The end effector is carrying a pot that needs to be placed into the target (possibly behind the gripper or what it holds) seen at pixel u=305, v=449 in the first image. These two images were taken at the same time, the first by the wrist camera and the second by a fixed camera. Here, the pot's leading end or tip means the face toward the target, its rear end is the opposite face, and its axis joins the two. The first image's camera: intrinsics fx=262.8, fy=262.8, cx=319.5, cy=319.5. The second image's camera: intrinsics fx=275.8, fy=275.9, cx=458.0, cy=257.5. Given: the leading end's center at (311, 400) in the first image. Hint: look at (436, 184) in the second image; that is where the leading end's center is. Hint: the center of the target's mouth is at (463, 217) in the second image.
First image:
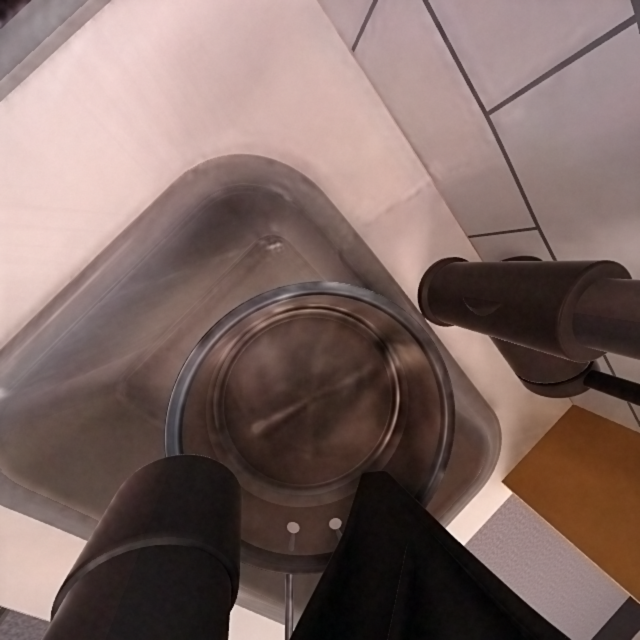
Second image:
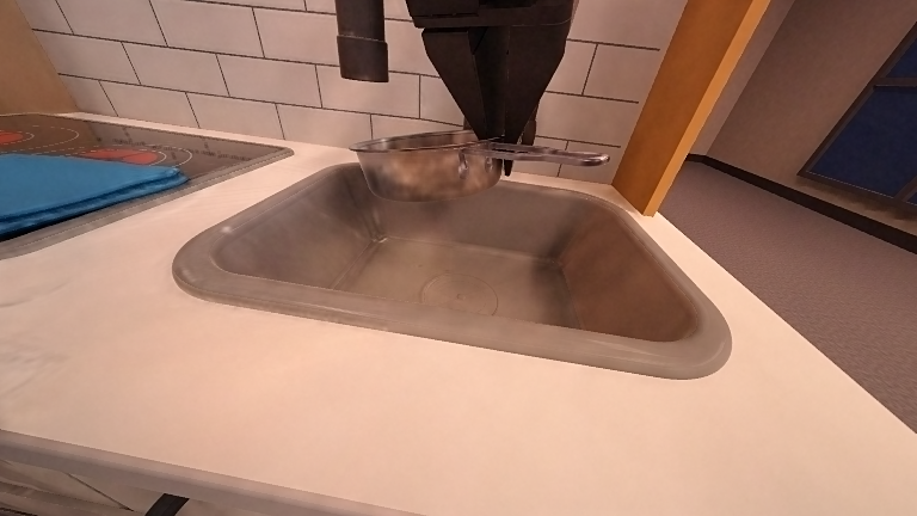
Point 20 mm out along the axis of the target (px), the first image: (314, 479)
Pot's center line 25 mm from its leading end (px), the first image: (321, 423)
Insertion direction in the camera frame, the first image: [-0.25, -0.20, 0.95]
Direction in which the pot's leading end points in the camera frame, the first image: [-0.17, -0.02, 0.99]
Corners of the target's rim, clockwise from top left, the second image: (164, 262), (349, 160), (604, 195), (745, 357)
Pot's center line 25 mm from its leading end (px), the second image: (431, 145)
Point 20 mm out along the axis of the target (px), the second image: (467, 186)
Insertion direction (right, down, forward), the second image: [-0.10, 0.83, 0.56]
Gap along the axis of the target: 0.99 cm
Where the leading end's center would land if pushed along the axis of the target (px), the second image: (435, 198)
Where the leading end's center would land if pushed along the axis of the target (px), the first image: (307, 390)

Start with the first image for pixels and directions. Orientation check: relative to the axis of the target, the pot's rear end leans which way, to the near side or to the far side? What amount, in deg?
Near side, 11 deg

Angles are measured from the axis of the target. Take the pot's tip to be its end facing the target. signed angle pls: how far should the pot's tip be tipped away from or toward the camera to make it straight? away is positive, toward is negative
-11°

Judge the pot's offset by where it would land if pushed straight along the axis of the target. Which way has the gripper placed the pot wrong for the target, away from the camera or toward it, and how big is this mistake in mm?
Toward the camera, 30.6 mm.

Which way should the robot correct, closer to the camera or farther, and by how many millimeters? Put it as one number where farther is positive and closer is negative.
+30.6 mm

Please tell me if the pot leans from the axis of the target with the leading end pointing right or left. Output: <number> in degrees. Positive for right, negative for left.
1

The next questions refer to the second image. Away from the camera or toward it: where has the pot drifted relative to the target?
Away from it

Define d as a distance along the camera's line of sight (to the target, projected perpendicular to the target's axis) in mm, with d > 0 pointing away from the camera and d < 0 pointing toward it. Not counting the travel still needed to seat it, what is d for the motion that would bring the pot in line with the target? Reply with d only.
-25.8
